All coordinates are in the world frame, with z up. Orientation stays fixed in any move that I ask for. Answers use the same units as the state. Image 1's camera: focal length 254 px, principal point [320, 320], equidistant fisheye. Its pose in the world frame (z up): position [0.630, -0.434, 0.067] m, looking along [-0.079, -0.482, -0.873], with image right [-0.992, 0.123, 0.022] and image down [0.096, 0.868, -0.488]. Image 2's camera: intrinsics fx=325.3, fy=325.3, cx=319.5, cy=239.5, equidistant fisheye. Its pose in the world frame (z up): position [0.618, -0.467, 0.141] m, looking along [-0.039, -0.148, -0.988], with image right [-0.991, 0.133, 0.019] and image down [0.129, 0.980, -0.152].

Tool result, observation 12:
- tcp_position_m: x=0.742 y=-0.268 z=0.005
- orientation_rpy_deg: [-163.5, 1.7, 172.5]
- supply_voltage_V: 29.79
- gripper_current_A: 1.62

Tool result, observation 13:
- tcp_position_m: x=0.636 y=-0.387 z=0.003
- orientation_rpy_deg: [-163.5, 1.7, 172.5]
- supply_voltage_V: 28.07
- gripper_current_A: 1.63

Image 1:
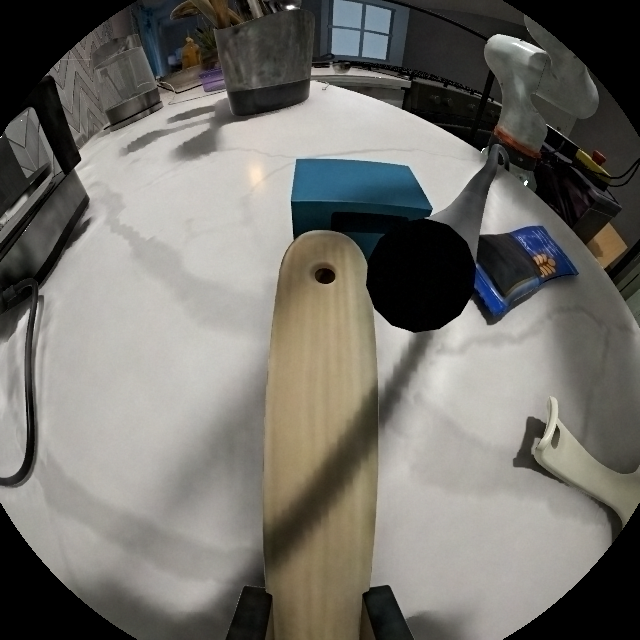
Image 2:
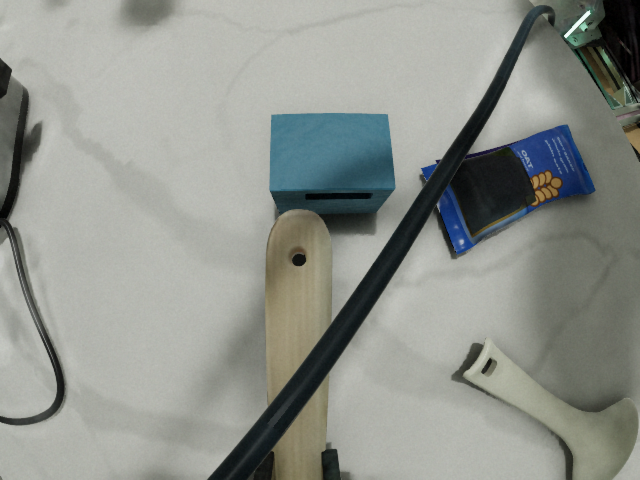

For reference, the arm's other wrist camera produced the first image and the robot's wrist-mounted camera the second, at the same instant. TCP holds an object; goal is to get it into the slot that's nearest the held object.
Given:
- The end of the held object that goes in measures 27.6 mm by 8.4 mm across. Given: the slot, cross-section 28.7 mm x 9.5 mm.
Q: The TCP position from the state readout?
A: x=0.636 y=-0.387 z=0.003
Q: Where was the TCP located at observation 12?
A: x=0.742 y=-0.268 z=0.005
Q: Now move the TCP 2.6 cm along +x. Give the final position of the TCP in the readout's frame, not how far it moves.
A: x=0.662 y=-0.387 z=0.003
